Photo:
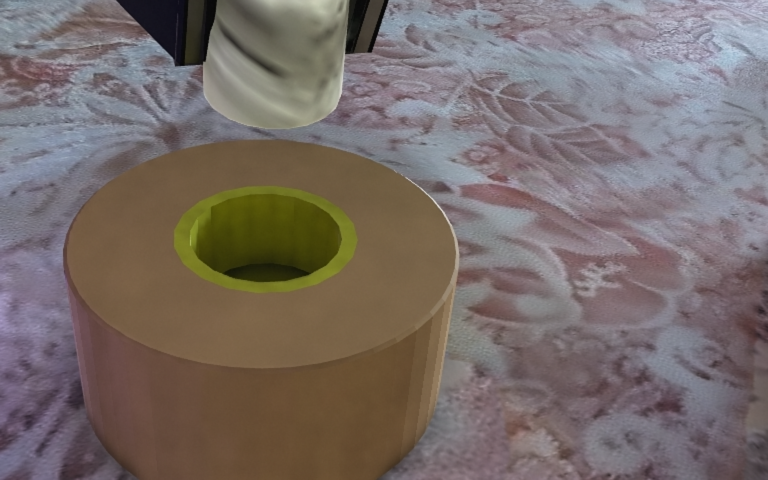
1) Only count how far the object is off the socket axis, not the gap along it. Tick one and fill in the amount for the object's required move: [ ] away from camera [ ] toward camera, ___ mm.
Toward camera, 9.8 mm
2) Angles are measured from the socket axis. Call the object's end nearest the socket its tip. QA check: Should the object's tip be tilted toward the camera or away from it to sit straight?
The tip should be tilted 2° toward the camera.
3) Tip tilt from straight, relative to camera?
2° away from the camera.
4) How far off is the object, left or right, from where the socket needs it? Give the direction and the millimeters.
0.9 mm right
